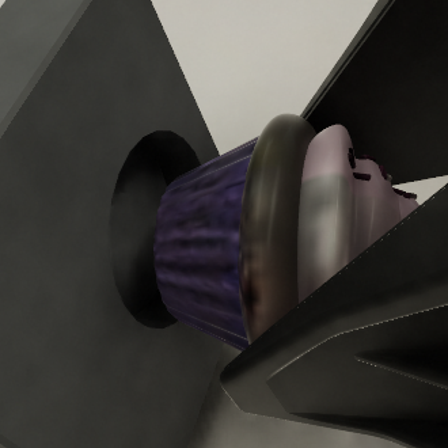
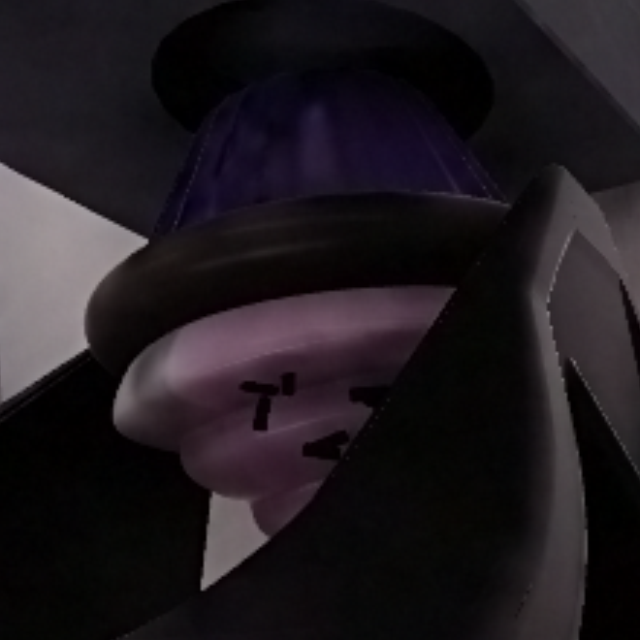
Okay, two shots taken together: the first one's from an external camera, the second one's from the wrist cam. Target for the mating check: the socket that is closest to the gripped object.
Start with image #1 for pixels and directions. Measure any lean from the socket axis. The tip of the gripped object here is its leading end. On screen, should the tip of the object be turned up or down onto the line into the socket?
up

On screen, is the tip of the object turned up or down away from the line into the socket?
down

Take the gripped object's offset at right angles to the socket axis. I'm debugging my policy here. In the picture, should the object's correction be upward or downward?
Upward

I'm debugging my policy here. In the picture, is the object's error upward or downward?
Downward

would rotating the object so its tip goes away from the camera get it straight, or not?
yes

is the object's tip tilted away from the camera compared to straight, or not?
no

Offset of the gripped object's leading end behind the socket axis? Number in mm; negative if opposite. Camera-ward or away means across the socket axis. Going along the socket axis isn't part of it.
1
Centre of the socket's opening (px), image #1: [167, 231]
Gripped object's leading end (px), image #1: [177, 249]
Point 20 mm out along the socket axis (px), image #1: [254, 235]
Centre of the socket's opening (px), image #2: [321, 95]
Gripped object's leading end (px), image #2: [316, 127]
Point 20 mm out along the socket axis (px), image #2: [308, 249]
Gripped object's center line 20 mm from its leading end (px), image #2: [334, 279]
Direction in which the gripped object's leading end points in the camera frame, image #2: [-0.11, -0.84, 0.53]
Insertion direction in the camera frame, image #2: [0.07, -0.85, 0.52]
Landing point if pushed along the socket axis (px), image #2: [317, 110]
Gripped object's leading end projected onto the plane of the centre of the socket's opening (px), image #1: [167, 248]

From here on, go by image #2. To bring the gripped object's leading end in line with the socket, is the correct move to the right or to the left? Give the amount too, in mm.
0 mm

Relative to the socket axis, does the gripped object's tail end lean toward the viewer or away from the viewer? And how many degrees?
1° toward
